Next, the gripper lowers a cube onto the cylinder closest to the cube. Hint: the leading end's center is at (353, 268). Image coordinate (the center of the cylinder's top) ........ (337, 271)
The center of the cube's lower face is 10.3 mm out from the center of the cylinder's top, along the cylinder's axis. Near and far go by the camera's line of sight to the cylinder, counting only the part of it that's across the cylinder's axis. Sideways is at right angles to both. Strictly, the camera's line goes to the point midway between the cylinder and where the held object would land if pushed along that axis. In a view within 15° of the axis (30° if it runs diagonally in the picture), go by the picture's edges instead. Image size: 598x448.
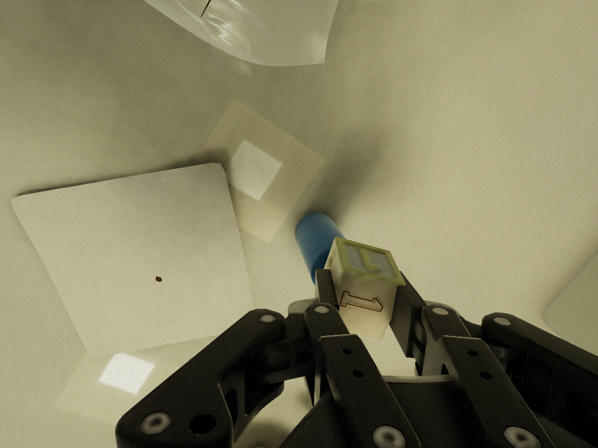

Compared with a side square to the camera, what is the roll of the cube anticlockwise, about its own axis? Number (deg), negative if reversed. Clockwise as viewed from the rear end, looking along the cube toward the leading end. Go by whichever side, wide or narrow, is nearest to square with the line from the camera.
-33
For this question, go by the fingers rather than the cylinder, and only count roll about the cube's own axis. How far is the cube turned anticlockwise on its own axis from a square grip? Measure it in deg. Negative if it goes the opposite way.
-14
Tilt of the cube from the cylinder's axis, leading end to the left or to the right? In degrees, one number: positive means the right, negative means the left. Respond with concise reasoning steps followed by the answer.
Leading end at (353, 268)
30 mm back along its center line: (363, 305)
If it were straight, that would be at (374, 300)
The difference has a component of 11.3 px to the left
At about 2.33 px/mm, that's 11.3 / 2.33 = 4.8 mm
Its rear end leans asin(4.8 / 30) = 9° that way, so its leading end points to the right
So: +9
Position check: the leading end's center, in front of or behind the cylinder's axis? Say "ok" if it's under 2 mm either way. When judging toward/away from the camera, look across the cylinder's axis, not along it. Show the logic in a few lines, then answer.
Leading end at (353, 268), cylinder at (337, 271)
Gap along the axis ≈ 10.3 mm
Pushed straight on, it lands at (347, 260)
Its miss has a component of 5.0 px toward the viewer
Scale that way ≈ 1.62 px/mm
Offset = 5.0 / 1.62 = 3.1 mm
So: In front
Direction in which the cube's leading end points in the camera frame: [-0.02, -0.41, 0.91]
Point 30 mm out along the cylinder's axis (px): (354, 301)
